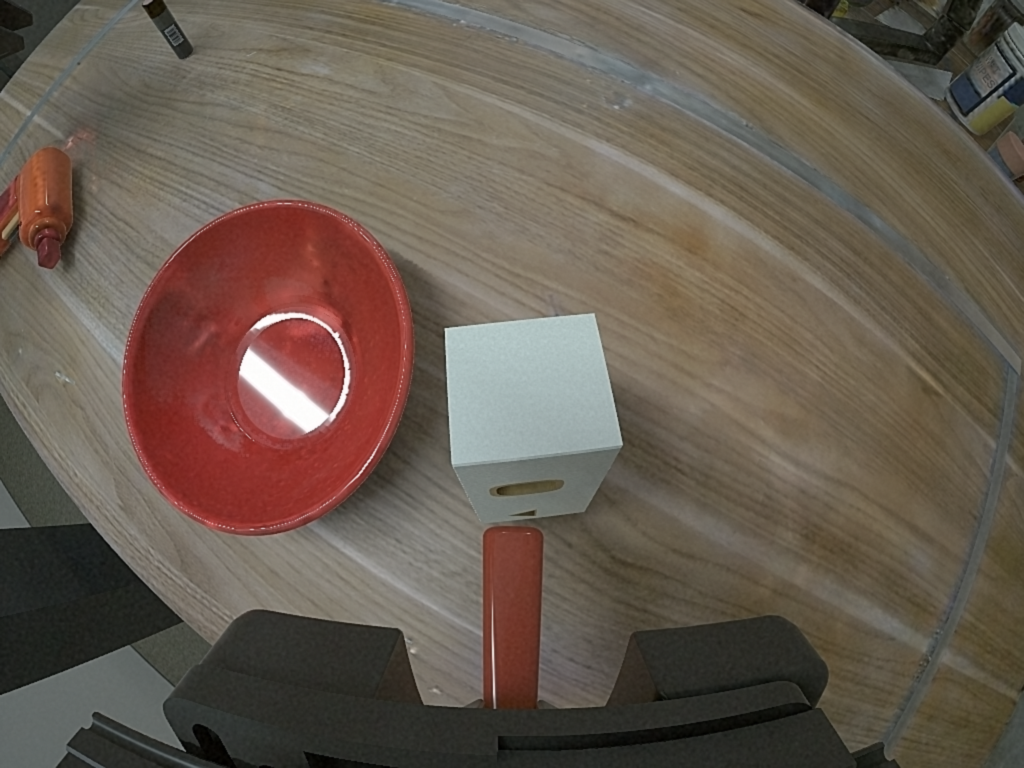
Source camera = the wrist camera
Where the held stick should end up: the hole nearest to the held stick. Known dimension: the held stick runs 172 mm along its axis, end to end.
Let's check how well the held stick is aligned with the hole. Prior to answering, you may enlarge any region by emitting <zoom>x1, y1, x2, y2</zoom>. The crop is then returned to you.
<zoom>380, 420, 680, 720</zoom>
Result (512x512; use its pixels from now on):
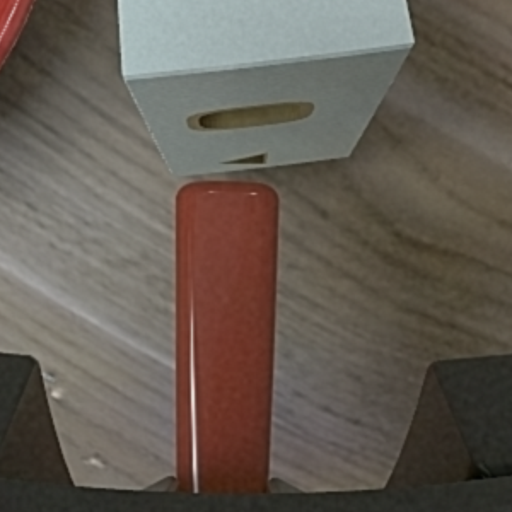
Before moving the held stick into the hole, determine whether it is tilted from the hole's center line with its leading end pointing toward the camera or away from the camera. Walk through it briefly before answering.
If it were straight, the held stick would be seen about 80° from end-on
It's seen about 78° from end-on
Its tail end leans 80 - 78 = 2° toward the camera, so its leading end points away from the camera
Final answer: away
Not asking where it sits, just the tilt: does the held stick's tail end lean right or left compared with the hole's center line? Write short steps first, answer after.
Leading end at [228, 182]
50 mm back along its center line: [223, 437]
If it were straight, that would be at [256, 434]
The difference has a component of 32.0 px left
At about 5.41 px/mm, that's 32.0 / 5.41 = 5.9 mm
Its tail end leans asin(5.9 / 50) = 7° that way, so its leading end points right
Final answer: left
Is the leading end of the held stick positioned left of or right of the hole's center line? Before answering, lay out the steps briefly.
Leading end at [228, 182], hole at [250, 117]
Gap along the axis ≈ 13.0 mm
Pushed straight in, it lands at [221, 119]
Its miss has a component of 29.4 px left
Scale that way ≈ 4.98 px/mm
Offset = 29.4 / 4.98 = 5.9 mm
Final answer: left
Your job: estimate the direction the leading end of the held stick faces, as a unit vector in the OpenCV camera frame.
[0.02, -0.87, 0.49]
